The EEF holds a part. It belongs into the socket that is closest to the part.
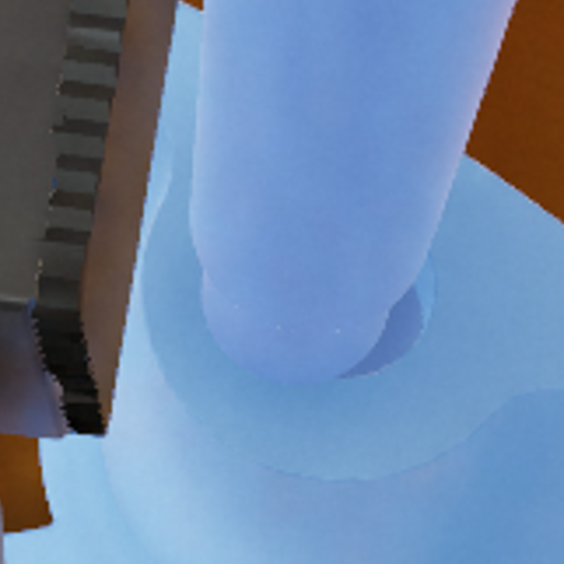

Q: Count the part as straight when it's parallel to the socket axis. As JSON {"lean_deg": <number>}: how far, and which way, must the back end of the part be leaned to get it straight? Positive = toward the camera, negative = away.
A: {"lean_deg": 3}
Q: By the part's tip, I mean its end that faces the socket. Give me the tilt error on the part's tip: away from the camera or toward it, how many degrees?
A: Toward the camera, 3°
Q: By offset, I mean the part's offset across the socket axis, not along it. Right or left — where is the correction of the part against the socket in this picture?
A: Right
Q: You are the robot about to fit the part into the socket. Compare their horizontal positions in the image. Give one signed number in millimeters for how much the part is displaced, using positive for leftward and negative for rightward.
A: +4.1 mm
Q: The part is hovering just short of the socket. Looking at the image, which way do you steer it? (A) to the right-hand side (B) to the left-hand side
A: A
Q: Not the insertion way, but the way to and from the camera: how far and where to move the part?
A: 3.5 mm farther from the camera
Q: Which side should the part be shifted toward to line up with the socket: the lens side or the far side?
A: the far side
